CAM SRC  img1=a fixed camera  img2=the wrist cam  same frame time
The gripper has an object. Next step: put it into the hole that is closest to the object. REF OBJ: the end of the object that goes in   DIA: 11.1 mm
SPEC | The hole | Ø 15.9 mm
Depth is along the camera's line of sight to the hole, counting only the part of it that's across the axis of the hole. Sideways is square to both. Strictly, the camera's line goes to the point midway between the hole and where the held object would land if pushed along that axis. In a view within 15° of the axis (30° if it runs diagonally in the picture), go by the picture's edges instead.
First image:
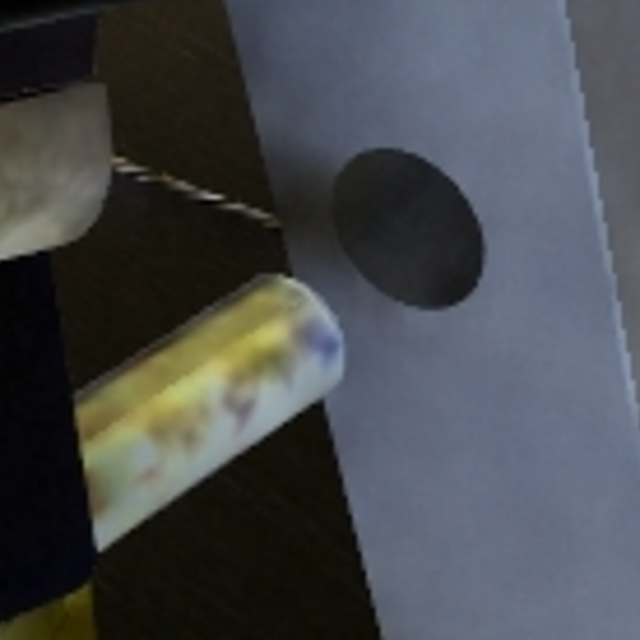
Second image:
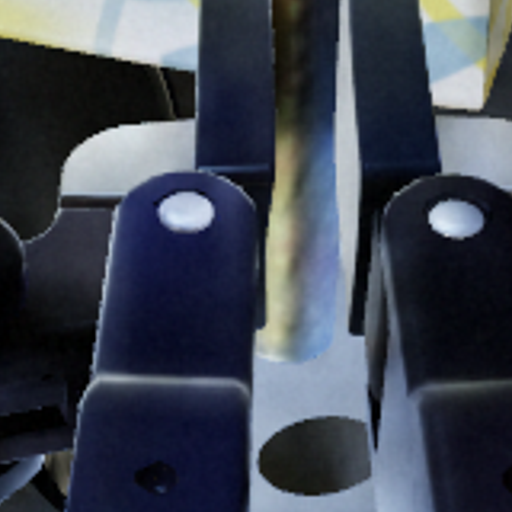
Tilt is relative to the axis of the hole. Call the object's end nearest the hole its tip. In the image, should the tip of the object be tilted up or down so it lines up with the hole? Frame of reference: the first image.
up

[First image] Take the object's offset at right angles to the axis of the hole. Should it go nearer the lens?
No

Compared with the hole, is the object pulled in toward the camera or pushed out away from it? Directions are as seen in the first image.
Pulled in

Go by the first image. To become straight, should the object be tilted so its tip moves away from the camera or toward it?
It should be tilted so its tip moves away from the camera.

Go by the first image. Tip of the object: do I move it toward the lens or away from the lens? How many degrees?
Away from the lens, 8°

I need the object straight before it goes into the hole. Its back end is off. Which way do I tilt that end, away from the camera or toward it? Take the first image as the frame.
Toward the camera.
